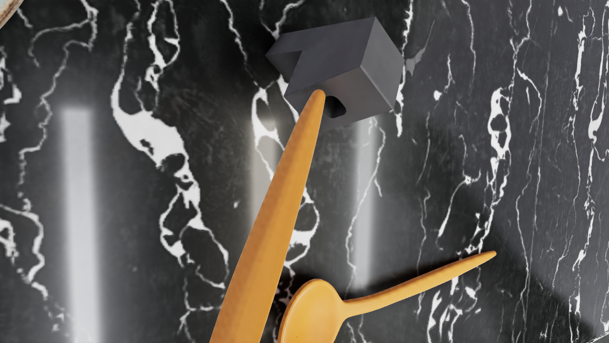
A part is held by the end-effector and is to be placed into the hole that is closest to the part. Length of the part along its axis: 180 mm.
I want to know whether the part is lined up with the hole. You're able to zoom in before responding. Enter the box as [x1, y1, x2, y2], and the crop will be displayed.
[200, 20, 370, 190]
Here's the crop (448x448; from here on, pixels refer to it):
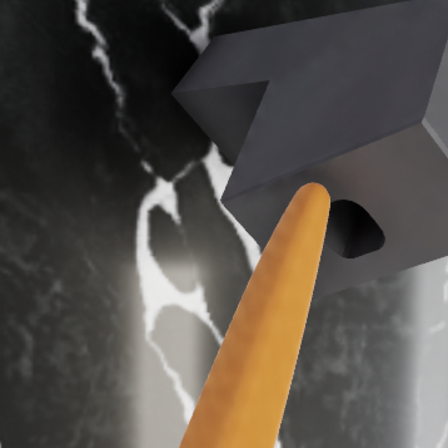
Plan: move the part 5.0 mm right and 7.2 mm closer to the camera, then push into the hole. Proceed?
Not yet. That move goes the wrong way. Swing the part's tail end 8° farther from the camera, pivoting on its leading end. Shift the part 5.0 mm right and 7.2 mm farther from the camera. Then push it straight in.
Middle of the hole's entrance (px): (345, 229)
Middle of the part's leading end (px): (316, 189)
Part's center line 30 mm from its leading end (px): (260, 354)
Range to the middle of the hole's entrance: 17.1 cm
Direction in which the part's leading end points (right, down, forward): [0.22, -0.69, 0.69]
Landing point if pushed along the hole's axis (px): (320, 177)
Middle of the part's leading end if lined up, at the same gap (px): (341, 241)
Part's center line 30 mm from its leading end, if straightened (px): (249, 377)
